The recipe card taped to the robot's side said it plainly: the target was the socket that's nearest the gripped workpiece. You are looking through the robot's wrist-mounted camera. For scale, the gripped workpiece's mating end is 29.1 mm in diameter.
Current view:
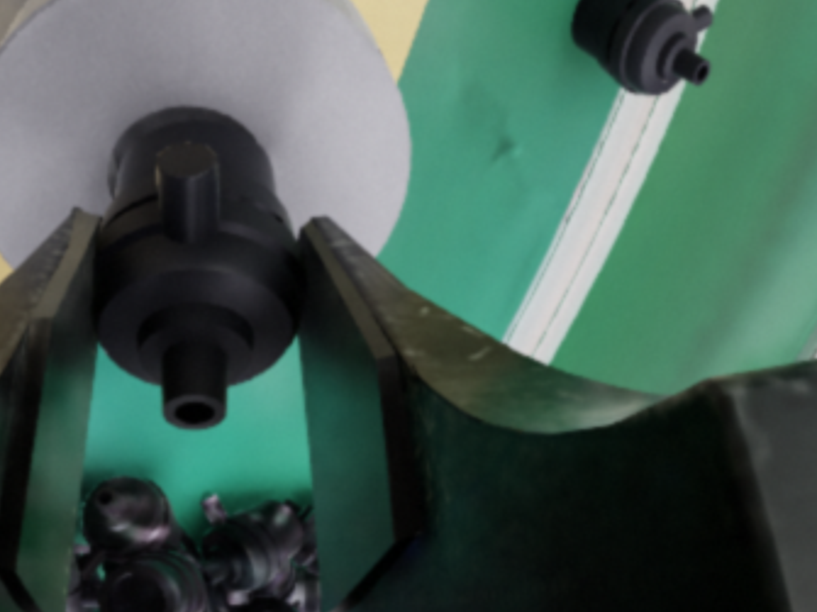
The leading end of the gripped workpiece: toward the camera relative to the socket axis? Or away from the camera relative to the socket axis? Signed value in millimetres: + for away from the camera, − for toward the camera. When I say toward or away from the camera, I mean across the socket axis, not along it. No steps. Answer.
-1.9
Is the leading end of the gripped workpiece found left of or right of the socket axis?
Right
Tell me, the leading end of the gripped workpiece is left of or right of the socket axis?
Right
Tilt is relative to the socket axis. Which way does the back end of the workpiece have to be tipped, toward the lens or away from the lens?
Toward the lens
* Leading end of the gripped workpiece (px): [196, 182]
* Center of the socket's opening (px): [187, 178]
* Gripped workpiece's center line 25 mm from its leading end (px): [195, 283]
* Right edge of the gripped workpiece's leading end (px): [274, 183]
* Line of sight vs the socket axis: 31°
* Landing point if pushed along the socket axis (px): [196, 169]
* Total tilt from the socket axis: 10°
